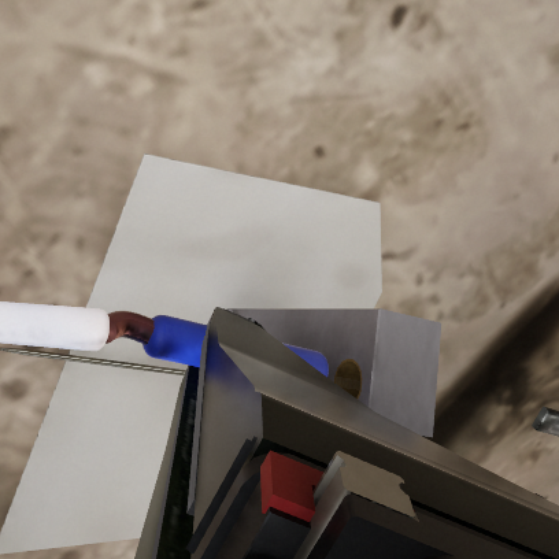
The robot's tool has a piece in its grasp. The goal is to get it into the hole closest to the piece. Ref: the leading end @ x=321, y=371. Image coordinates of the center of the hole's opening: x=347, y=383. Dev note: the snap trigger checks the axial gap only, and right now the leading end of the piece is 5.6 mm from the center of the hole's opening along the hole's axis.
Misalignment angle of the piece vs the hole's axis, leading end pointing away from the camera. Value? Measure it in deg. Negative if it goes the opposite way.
2
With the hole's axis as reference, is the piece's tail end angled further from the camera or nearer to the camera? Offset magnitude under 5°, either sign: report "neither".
neither
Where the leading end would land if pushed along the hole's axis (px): x=339, y=374
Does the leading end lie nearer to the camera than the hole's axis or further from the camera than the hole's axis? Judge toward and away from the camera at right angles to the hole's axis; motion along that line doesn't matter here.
Further
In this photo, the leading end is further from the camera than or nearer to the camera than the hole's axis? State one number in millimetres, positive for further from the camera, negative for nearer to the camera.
4.2
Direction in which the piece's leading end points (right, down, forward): [0.83, 0.28, 0.48]
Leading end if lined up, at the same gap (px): x=330, y=380
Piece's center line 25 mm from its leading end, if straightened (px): x=239, y=357
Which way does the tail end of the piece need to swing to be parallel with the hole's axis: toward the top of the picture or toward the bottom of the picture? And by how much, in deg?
1° up
